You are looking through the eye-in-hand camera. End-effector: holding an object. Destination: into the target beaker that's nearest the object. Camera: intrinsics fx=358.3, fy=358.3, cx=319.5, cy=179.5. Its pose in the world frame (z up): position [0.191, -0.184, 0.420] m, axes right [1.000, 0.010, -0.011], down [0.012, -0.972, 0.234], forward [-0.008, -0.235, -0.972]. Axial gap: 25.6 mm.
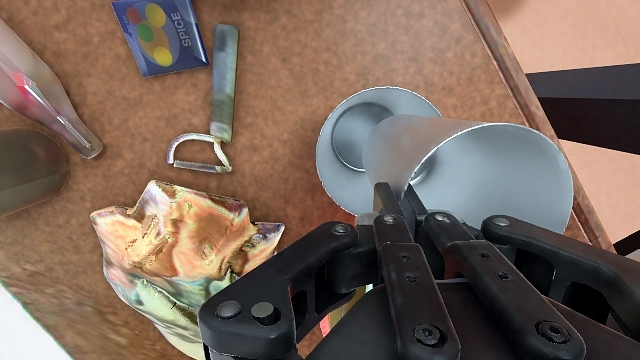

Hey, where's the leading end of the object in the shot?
(399, 152)
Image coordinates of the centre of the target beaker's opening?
(383, 156)
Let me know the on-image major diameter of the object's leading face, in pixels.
76
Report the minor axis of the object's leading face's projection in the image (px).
69
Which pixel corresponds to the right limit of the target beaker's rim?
(450, 156)
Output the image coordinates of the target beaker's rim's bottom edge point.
(381, 219)
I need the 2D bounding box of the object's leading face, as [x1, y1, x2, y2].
[362, 115, 435, 187]
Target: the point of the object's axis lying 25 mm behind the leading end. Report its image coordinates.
(410, 161)
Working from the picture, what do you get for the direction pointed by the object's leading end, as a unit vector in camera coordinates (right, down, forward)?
[-0.11, -0.30, 0.95]
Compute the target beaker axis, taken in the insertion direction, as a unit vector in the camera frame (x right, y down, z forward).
[0.01, -0.23, 0.97]
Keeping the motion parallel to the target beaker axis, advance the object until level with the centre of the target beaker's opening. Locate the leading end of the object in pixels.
(392, 147)
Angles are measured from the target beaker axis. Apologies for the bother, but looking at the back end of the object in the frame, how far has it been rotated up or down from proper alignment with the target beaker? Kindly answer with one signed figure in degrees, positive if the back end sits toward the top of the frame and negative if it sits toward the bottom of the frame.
-4°
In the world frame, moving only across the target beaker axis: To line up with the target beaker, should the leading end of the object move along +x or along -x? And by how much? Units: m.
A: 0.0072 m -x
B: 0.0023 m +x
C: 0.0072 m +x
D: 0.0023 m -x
A
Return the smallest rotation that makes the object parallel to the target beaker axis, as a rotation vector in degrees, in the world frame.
[-4, -7, 0]
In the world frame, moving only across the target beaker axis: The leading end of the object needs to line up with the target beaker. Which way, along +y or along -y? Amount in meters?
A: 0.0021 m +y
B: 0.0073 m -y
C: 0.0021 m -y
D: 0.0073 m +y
B
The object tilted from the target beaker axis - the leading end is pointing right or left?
left
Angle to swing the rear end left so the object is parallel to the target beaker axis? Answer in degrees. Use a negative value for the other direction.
7
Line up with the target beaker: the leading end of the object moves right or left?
left
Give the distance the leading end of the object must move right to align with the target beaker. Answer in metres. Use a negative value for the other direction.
-0.0072
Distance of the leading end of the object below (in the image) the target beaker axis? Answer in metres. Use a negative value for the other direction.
-0.0073
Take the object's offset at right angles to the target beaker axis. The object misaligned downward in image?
No
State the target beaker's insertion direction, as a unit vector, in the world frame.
[0.00, 0.00, -1.00]
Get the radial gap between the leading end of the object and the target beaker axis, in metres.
0.0103
